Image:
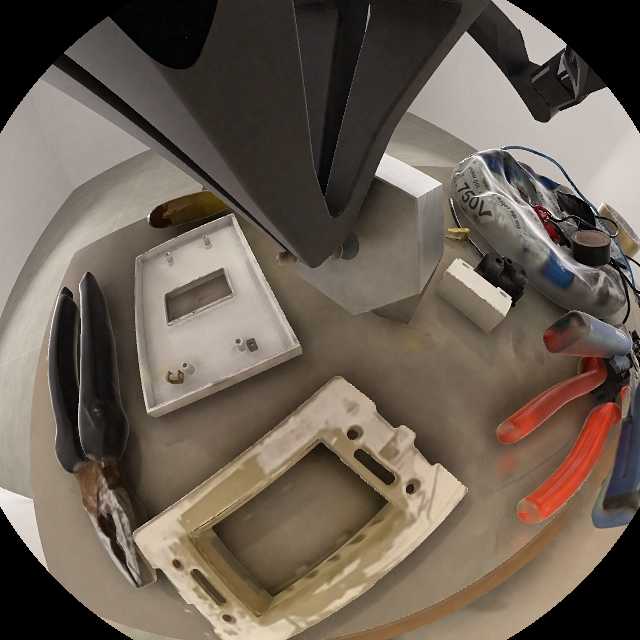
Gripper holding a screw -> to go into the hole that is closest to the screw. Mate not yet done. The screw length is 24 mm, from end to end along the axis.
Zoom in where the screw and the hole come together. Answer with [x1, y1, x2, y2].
[260, 200, 410, 350]
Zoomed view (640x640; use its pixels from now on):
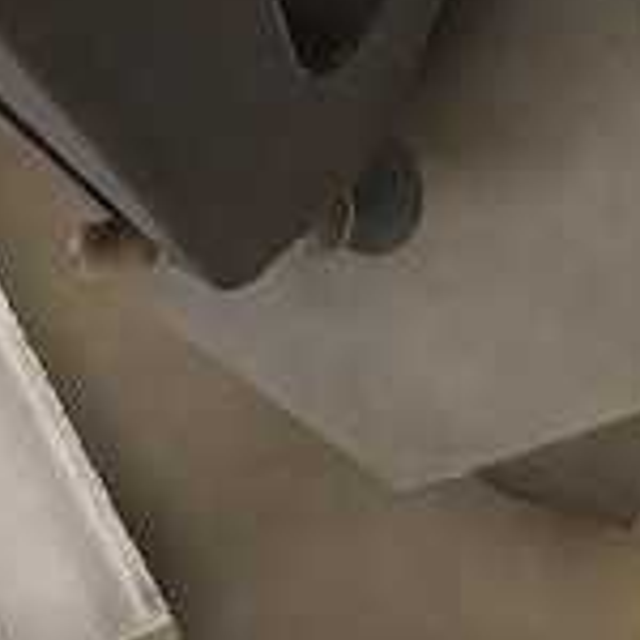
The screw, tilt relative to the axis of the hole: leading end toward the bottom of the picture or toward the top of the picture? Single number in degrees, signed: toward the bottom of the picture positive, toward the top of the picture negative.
13
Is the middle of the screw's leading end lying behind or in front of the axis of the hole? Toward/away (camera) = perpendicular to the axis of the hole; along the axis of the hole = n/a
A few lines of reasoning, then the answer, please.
Leading end at [319, 212], hole at [355, 185]
Gap along the axis ≈ 1.3 mm
Pushed straight in, it lands at [330, 205]
Its miss has a component of 32.0 px away from the viewer
Scale that way ≈ 11.1 px/mm
Offset = 32.0 / 11.1 = 2.9 mm
Final answer: behind
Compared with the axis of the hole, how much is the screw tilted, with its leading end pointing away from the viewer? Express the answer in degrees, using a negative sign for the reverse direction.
12
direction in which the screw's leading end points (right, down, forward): [0.56, -0.31, 0.77]
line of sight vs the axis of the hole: 38°
